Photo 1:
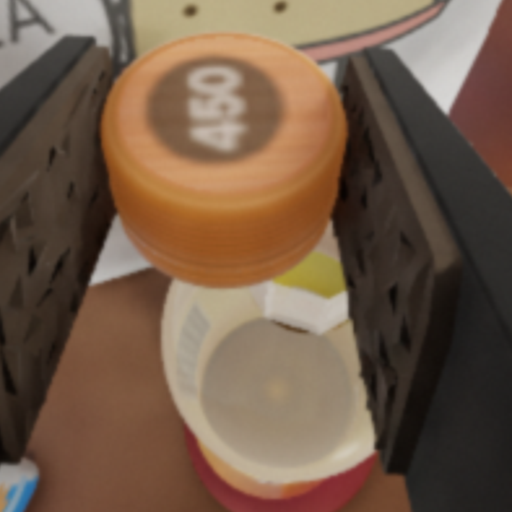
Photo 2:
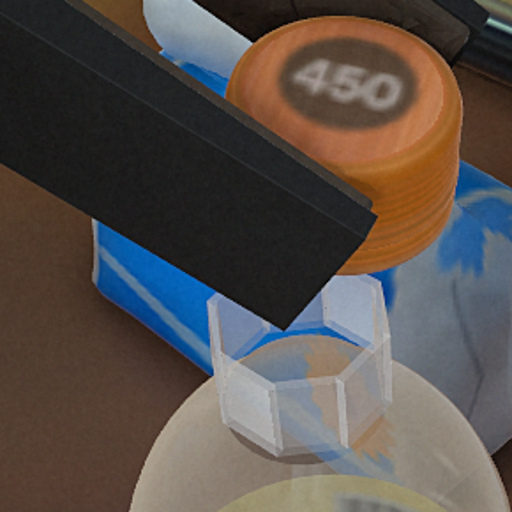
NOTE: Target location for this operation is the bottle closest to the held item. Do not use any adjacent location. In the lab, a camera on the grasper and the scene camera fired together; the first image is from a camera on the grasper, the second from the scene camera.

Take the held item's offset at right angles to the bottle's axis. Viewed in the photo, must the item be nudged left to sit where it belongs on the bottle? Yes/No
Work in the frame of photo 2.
Yes
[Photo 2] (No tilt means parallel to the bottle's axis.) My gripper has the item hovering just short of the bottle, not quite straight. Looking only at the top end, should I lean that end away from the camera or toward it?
Away from the camera.
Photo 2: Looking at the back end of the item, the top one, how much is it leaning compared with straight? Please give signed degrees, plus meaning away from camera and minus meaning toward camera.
-3°
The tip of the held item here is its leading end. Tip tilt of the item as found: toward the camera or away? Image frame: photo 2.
As found, the tip is tilted 3° away from the camera.
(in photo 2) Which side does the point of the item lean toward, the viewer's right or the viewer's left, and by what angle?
The viewer's left, 5°
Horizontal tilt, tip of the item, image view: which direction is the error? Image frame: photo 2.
Left
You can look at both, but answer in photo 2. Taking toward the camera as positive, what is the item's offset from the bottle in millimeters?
-13 mm
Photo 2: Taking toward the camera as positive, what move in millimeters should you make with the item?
13 mm
